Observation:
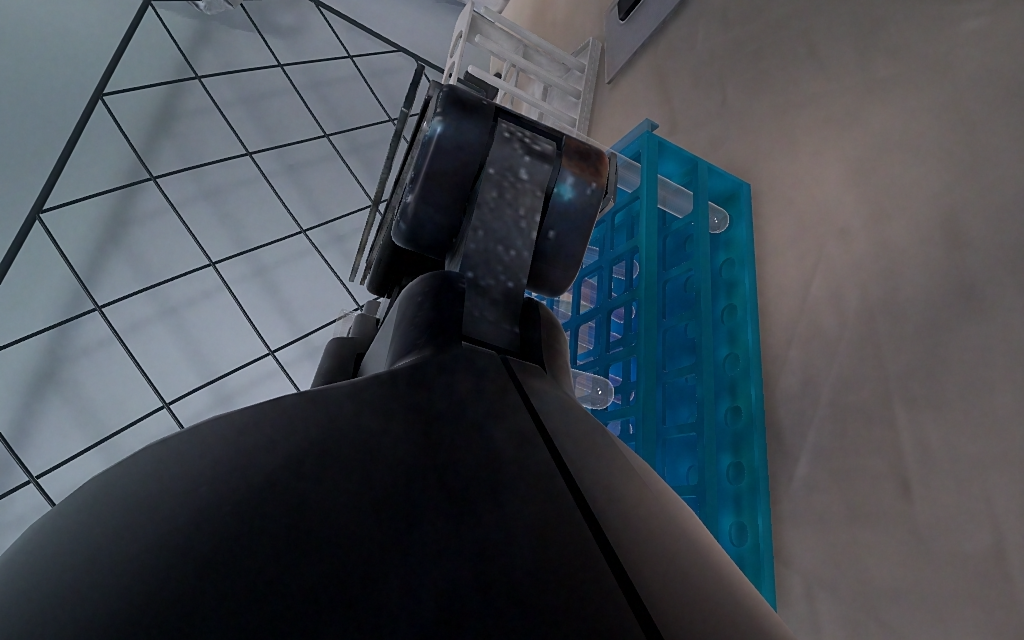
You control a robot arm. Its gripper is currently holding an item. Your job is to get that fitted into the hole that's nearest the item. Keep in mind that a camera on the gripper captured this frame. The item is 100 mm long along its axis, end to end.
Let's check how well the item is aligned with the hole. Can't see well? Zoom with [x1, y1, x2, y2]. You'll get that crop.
[510, 280, 670, 440]
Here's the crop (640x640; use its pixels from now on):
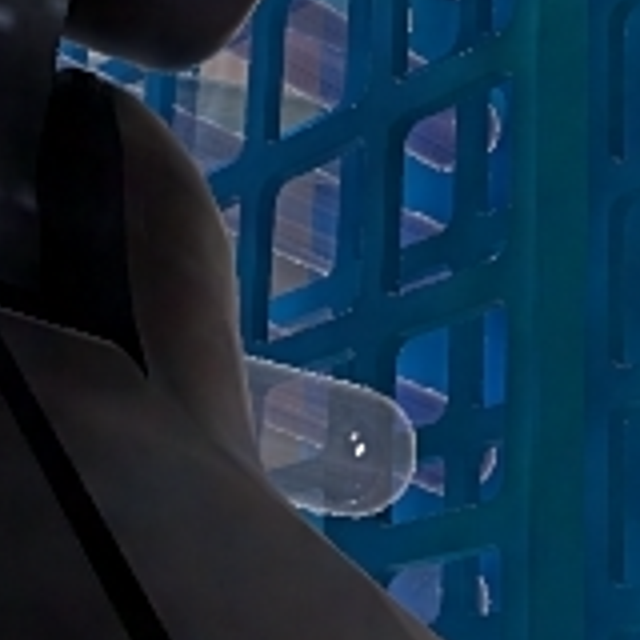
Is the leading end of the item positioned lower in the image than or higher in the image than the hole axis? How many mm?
5 mm lower
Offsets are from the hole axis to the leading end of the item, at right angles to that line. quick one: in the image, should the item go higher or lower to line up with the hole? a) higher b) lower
a
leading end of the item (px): [403, 464]
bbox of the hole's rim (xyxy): [370, 293, 506, 529]
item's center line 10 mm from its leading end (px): [313, 441]
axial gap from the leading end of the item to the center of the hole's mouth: 2 mm
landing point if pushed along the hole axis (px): [423, 469]
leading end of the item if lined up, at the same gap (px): [416, 407]
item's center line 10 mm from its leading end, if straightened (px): [314, 440]
